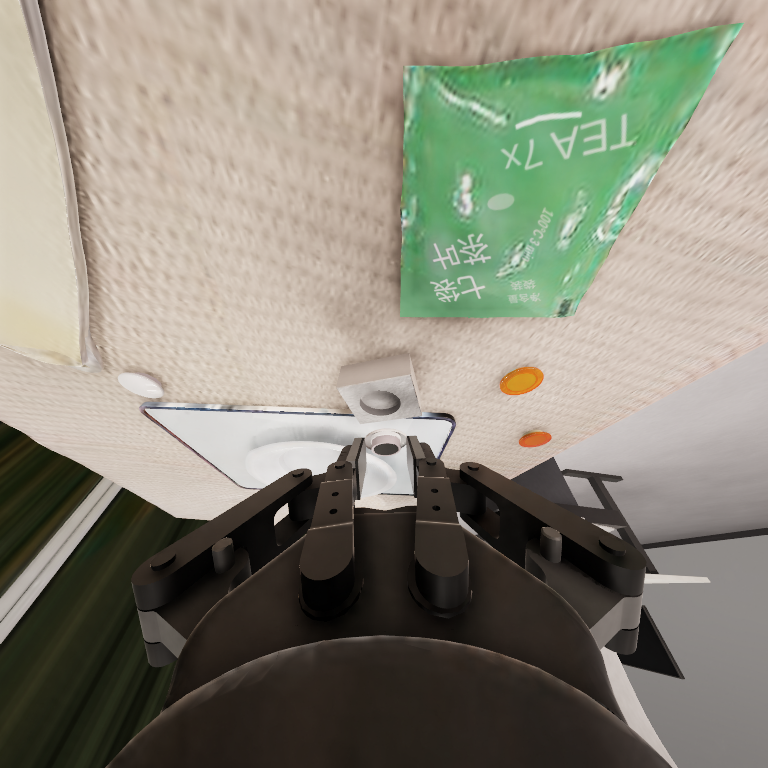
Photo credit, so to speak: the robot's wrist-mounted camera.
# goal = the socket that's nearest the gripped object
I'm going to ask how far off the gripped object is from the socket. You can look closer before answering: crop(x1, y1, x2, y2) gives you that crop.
crop(340, 380, 440, 480)
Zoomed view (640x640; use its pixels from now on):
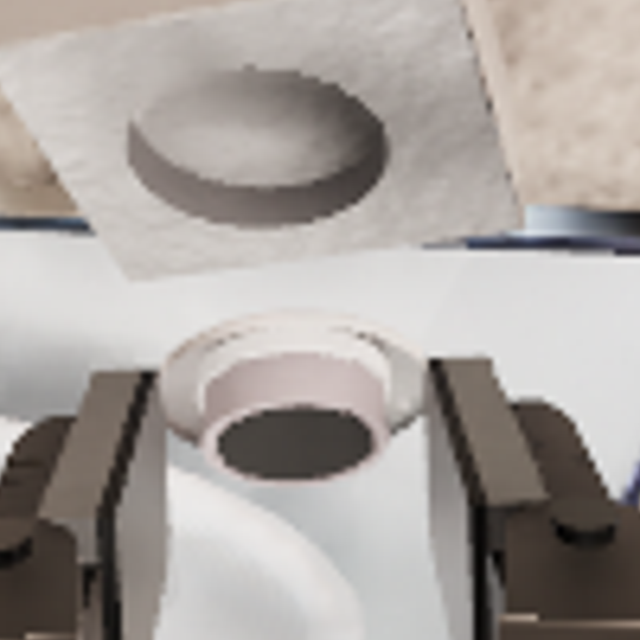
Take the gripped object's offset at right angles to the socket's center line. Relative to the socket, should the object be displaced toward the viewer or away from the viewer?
Toward the viewer
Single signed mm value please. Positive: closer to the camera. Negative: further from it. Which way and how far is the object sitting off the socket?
-5
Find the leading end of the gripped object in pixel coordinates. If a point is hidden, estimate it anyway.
[291, 352]
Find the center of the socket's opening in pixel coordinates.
[256, 153]
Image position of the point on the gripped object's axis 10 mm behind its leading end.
[295, 438]
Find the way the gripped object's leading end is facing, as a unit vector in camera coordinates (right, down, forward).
[-0.04, -0.73, 0.68]
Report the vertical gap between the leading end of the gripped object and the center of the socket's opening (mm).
23 mm
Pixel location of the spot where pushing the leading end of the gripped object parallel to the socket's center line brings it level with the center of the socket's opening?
[295, 182]
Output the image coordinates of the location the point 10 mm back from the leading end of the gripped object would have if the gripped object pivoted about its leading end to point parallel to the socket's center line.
[288, 438]
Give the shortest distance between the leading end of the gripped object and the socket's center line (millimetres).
7 mm
